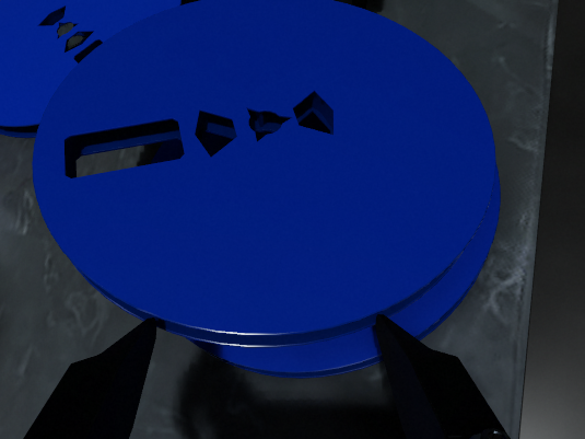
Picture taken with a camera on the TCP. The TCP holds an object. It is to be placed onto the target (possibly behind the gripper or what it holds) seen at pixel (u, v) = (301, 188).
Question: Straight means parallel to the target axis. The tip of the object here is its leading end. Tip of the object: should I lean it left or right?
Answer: Right.

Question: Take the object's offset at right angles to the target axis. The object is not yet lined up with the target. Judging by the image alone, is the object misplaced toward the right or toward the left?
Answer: Toward the left
